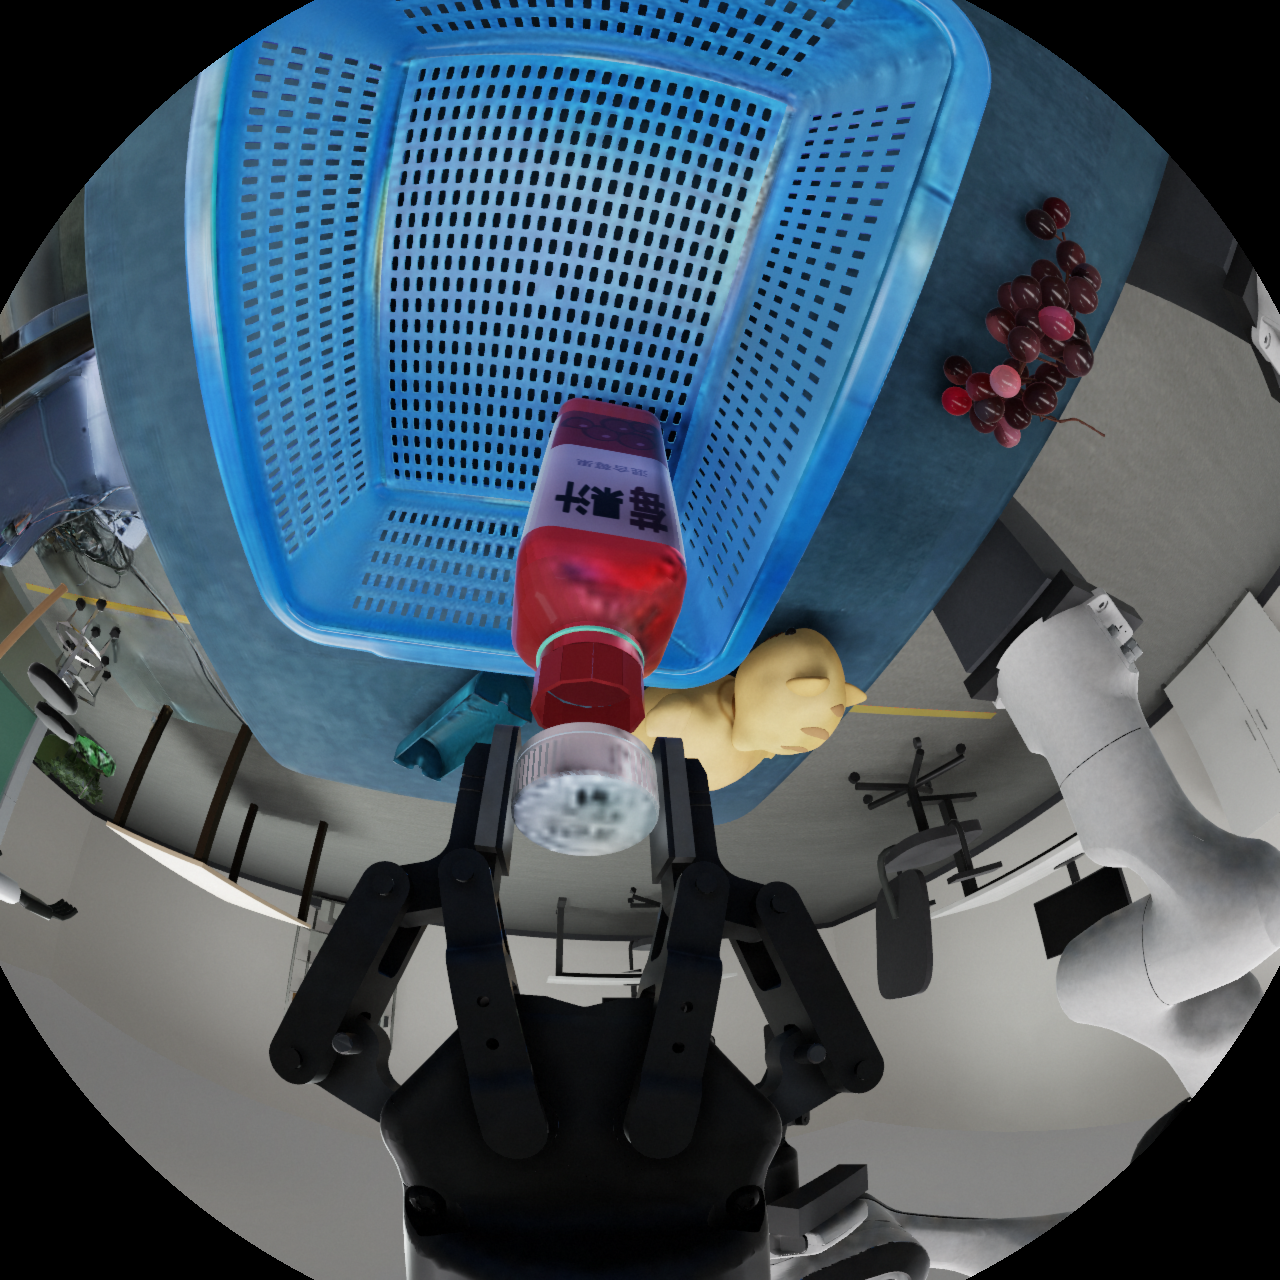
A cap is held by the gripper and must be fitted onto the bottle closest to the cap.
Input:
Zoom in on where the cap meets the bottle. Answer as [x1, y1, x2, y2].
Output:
[480, 610, 700, 830]
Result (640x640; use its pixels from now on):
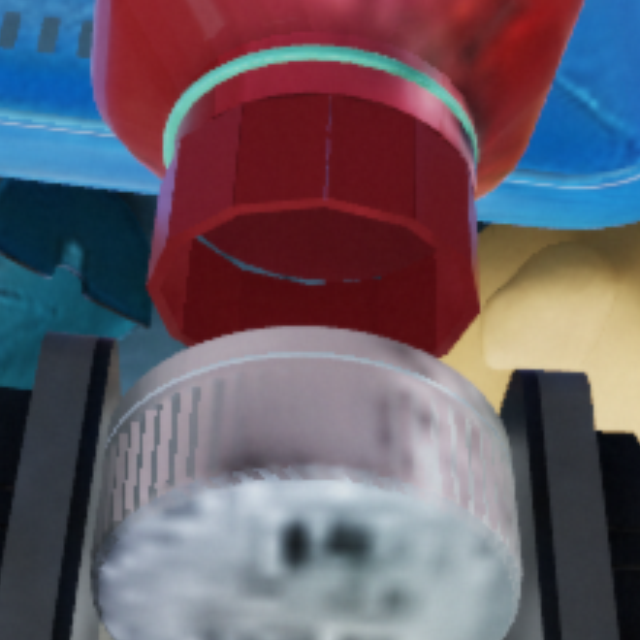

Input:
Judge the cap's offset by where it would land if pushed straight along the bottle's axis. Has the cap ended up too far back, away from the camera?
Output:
Yes

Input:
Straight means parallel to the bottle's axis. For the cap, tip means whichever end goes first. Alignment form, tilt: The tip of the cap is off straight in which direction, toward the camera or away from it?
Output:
The tip is off straight by 13.1° away from the camera.

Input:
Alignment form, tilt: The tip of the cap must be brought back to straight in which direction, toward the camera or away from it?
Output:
The tip must be brought back 13.1° toward the camera.

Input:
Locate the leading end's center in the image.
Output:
[306, 473]

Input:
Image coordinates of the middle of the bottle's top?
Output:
[313, 301]

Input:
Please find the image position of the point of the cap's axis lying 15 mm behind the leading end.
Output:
[305, 596]

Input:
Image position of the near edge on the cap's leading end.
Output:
[311, 326]

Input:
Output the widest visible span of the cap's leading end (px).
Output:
408 px

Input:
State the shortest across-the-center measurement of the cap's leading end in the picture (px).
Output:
264 px

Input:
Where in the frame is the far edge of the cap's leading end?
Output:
[303, 591]

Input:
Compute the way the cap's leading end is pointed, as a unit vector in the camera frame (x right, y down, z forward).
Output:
[-0.07, -0.56, 0.82]

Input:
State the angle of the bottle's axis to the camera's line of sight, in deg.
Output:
55.8 deg

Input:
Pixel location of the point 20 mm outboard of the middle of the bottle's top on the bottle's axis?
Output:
[306, 474]

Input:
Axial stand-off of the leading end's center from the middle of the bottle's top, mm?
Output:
17.7 mm

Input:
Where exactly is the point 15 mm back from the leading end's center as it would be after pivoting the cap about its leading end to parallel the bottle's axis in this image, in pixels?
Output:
[301, 614]

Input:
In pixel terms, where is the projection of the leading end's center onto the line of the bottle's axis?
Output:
[307, 453]
